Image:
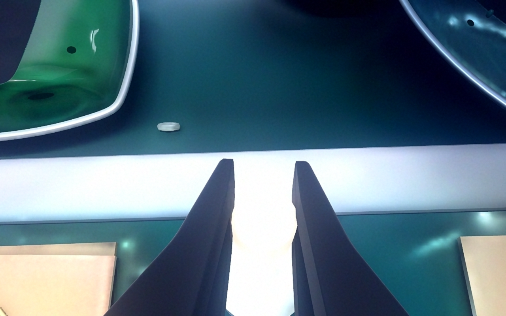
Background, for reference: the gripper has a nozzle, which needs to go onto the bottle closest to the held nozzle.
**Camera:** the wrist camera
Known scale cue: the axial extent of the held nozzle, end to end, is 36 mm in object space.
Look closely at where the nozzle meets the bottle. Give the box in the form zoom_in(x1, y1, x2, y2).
zoom_in(180, 156, 340, 316)
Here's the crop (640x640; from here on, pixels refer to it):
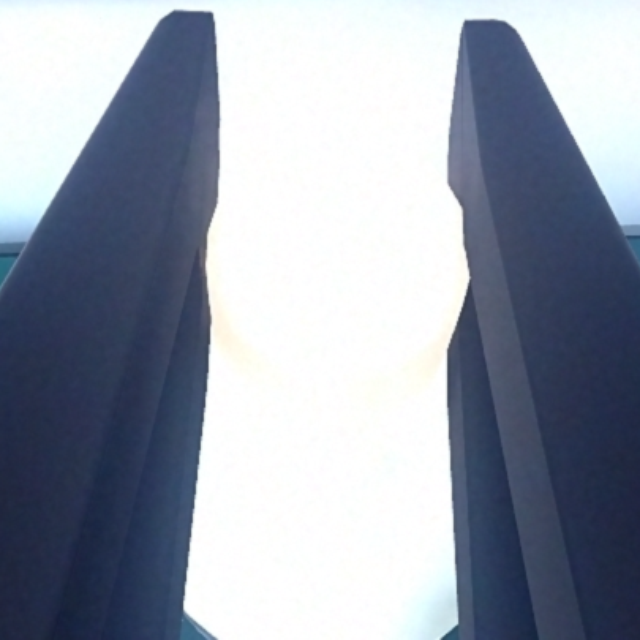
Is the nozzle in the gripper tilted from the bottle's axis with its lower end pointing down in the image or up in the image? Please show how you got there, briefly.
Lower end at (331, 314)
30 mm back along its center line: (331, 192)
If it were straight, that would be at (329, 169)
The difference has a component of 22.7 px down in the image
At about 17.33 px/mm, that's 22.7 / 17.33 = 1.3 mm
Its upper end leans asin(1.3 / 30) = 2° that way, so its lower end points up in the image
Final answer: Up
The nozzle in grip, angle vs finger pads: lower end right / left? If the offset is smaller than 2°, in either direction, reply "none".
none
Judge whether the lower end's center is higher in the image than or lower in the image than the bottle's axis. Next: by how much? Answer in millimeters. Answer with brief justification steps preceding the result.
Lower end at (331, 314), bottle at (330, 388)
Gap along the axis ≈ 39.6 mm
Pushed straight on, it lands at (332, 427)
Its miss has a component of 39.1 px down in the image
Scale that way ≈ 10.75 px/mm
Offset = 39.1 / 10.75 = 3.6 mm
Final answer: 3.6 mm lower
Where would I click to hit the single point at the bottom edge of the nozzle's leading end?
(332, 437)
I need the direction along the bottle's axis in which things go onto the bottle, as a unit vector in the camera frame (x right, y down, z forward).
[0.02, 0.43, 0.90]
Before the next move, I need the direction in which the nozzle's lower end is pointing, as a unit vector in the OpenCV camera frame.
[0.02, 0.40, 0.92]
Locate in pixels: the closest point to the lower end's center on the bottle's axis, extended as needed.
(329, 265)
